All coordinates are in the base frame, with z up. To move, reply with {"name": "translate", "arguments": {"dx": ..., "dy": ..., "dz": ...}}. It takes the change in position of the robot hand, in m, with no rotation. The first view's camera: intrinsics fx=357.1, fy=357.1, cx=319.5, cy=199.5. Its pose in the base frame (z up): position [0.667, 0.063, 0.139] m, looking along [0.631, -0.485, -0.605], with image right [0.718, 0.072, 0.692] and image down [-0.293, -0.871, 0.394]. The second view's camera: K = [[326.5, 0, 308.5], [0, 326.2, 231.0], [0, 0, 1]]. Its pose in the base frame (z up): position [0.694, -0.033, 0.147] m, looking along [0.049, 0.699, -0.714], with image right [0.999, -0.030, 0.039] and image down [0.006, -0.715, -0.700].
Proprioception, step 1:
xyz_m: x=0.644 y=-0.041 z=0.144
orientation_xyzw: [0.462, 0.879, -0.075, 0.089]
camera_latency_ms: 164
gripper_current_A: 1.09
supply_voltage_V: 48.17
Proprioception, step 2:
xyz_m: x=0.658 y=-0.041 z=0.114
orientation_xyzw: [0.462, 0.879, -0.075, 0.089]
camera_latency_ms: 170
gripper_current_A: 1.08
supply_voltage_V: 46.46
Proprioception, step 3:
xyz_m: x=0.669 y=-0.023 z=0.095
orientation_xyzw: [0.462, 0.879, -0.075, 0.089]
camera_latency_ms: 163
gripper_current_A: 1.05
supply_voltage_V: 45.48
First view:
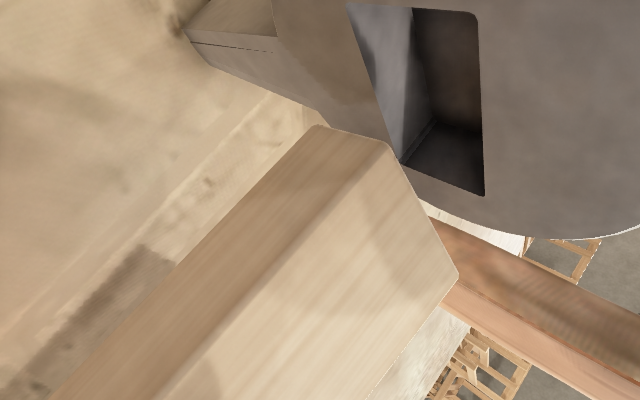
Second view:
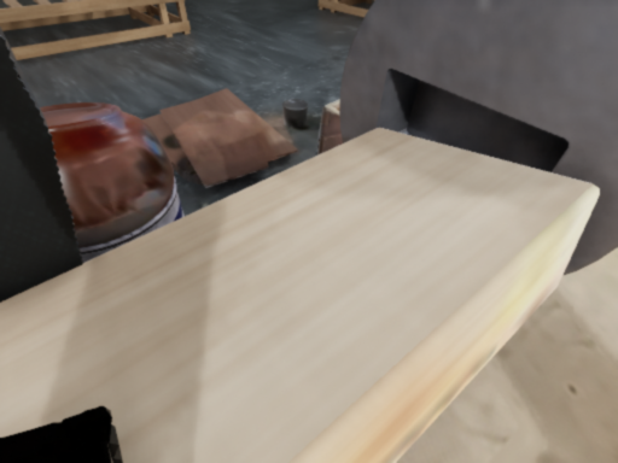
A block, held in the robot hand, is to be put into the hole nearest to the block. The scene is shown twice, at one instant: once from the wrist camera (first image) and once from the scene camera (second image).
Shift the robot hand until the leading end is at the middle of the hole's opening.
{"name": "translate", "arguments": {"dx": 0.004, "dy": 0.021, "dz": 0.001}}
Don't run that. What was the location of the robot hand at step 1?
x=0.644 y=-0.041 z=0.144
